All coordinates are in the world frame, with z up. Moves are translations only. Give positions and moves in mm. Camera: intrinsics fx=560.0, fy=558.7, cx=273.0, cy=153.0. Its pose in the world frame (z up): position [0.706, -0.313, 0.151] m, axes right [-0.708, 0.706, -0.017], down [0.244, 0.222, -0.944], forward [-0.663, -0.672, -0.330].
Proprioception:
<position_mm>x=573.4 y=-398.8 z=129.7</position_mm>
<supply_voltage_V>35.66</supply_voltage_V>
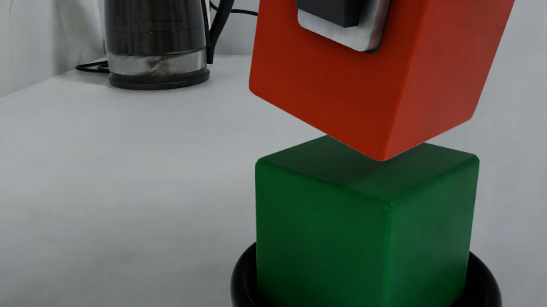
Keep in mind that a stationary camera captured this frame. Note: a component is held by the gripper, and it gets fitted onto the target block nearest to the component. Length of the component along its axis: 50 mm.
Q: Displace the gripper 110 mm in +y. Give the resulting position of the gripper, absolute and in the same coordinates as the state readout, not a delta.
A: x=573.4 y=-288.8 z=129.7
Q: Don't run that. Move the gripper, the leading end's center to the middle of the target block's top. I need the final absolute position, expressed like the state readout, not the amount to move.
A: x=573.7 y=-395.6 z=114.6
